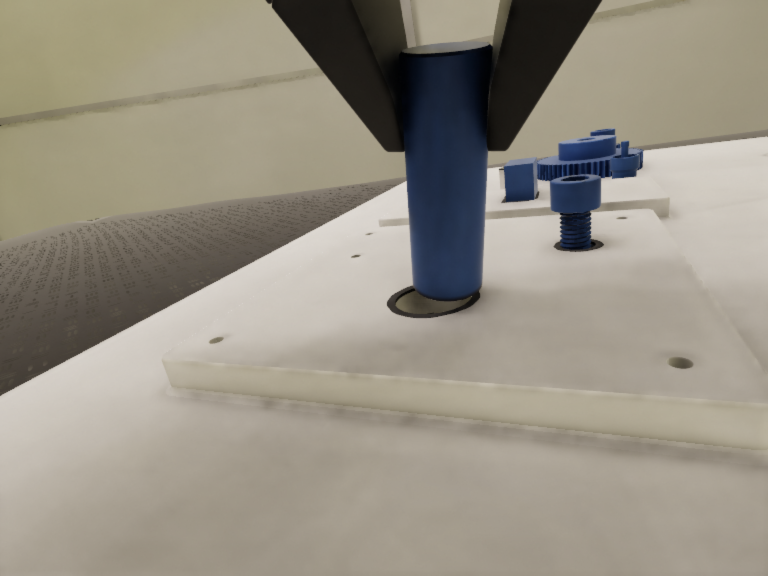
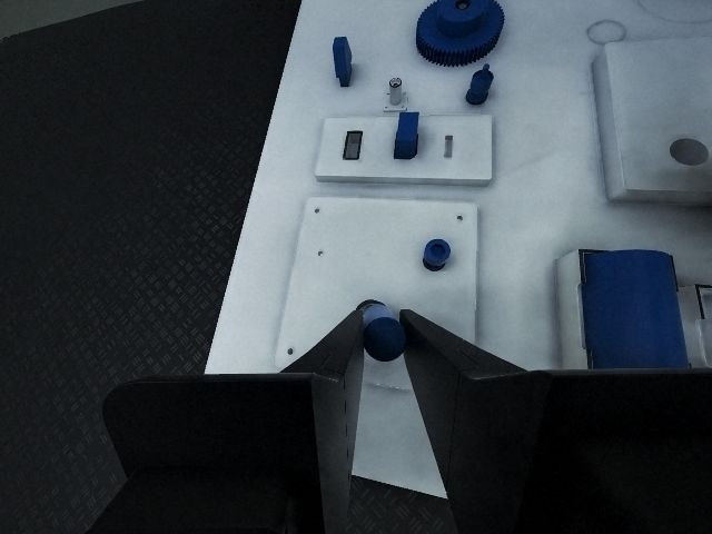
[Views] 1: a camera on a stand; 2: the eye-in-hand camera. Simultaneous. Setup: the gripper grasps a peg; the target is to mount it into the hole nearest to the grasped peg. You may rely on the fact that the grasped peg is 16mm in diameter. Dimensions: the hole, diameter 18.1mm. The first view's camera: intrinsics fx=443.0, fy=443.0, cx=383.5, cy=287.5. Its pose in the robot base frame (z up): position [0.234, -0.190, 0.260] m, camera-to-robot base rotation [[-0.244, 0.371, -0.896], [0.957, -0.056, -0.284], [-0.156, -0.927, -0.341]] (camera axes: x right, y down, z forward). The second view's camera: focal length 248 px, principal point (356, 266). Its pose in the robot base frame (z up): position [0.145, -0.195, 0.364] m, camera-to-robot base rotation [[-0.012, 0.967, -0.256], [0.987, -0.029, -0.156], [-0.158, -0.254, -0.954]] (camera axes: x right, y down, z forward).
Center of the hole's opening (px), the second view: (371, 319)
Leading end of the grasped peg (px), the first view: (447, 283)
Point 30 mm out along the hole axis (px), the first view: (416, 168)
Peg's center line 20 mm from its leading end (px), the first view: (446, 202)
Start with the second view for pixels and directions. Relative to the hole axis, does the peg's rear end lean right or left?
Right
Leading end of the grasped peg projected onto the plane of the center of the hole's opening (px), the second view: (378, 318)
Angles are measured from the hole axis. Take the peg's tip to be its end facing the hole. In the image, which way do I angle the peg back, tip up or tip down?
Tip down
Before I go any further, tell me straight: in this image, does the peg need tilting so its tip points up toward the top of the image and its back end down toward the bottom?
No
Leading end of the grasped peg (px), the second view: (377, 318)
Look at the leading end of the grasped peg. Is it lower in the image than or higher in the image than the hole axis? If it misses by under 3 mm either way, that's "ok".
ok
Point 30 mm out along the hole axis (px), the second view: (365, 315)
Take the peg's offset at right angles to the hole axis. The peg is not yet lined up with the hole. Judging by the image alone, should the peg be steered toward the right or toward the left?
Toward the left
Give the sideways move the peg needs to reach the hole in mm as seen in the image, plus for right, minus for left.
-3.7 mm
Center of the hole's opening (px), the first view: (432, 297)
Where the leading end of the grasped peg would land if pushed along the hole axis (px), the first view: (448, 296)
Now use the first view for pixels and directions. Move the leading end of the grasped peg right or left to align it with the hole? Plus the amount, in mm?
3.7 mm left
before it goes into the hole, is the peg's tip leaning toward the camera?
no
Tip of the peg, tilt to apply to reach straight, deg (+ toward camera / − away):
13°
